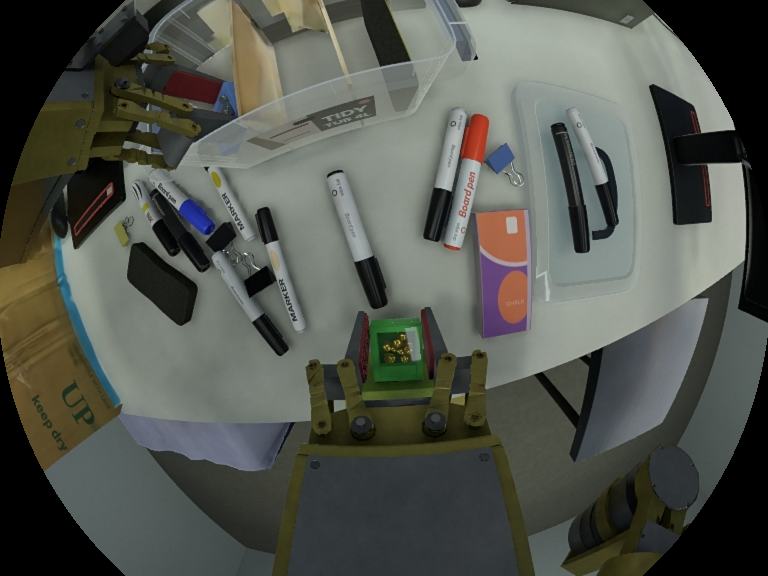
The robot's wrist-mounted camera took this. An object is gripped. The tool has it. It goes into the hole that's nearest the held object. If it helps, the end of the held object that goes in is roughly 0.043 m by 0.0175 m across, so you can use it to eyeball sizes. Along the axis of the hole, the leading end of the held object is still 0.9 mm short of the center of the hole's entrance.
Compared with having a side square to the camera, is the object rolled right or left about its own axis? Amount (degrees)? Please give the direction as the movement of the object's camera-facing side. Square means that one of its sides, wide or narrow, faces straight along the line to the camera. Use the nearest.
1 deg left
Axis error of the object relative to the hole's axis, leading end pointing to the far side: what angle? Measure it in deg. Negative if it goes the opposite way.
0
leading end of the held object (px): x=398, y=376
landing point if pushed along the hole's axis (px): x=398, y=377
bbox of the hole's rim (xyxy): [374, 368, 423, 382]
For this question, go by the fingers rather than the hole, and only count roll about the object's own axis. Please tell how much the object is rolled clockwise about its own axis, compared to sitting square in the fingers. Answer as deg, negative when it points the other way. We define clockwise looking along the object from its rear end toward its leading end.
1
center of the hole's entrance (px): x=398, y=375
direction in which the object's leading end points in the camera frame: [0.07, 0.96, 0.26]
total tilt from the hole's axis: 1 deg
